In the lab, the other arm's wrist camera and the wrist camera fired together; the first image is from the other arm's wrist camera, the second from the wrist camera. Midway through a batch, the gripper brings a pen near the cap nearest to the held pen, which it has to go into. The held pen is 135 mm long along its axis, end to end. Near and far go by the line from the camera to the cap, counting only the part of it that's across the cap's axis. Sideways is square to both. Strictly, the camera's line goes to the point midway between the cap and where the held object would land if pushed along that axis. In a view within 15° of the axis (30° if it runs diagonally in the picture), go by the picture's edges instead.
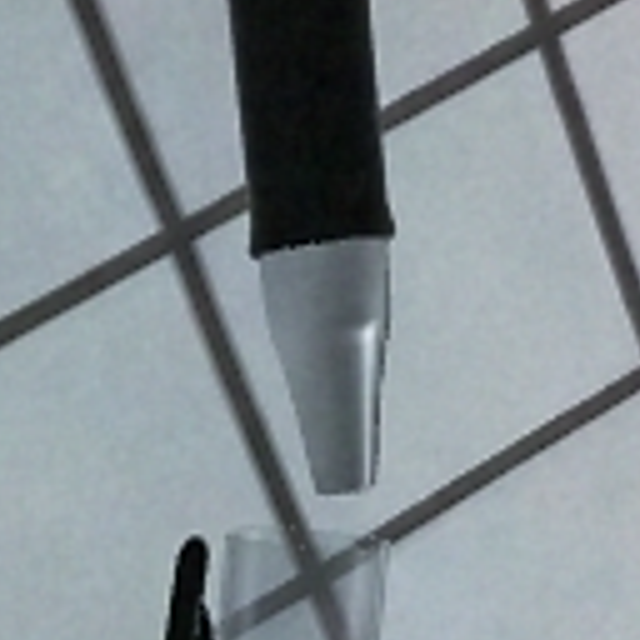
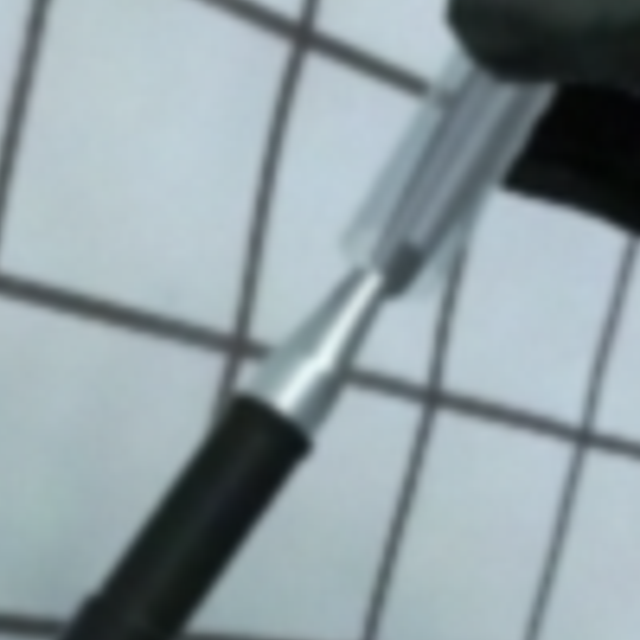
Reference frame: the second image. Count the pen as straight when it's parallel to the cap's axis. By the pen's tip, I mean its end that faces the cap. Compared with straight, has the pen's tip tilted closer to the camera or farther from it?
Closer to the camera.
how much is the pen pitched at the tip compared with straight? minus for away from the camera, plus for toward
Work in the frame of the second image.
+11°
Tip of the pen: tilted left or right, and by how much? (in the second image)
Right by 5°
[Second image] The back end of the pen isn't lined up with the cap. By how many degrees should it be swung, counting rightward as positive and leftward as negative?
+5°
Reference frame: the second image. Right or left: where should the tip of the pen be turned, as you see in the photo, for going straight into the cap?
left
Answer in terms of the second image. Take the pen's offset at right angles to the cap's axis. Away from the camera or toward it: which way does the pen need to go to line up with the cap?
away
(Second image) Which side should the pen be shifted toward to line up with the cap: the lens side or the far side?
the far side
